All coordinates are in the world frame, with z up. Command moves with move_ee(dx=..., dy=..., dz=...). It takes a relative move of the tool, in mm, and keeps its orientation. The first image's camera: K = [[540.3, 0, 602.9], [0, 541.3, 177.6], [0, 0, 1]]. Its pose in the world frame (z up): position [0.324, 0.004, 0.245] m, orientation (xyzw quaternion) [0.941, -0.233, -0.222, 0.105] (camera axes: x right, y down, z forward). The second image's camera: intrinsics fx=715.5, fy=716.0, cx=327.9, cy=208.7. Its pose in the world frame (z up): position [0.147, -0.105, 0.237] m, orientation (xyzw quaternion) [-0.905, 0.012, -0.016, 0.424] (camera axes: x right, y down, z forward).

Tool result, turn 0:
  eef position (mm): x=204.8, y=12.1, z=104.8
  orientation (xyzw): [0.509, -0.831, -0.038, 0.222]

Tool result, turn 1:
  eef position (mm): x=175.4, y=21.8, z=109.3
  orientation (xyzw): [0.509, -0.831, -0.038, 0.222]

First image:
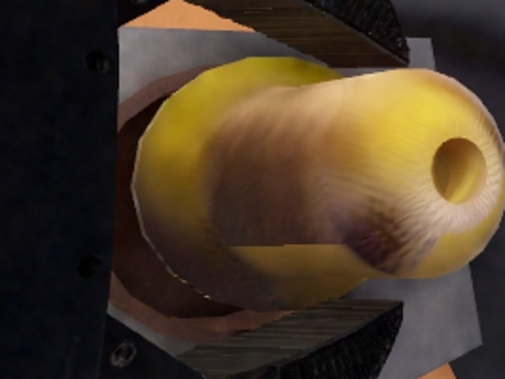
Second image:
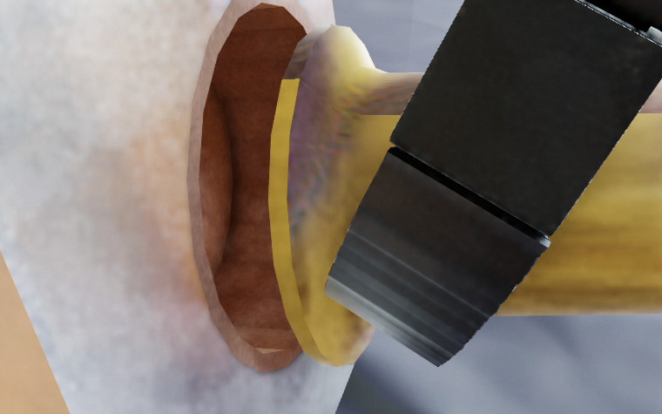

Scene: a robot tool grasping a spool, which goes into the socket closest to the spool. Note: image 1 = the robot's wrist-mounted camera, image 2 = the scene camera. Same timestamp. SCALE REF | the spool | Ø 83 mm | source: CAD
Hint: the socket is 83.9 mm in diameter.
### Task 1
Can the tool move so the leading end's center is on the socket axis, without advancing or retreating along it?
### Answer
move_ee(dx=-2.7, dy=-2.9, dz=7.5)
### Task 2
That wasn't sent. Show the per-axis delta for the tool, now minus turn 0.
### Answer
x=-29.4, y=9.7, z=4.5
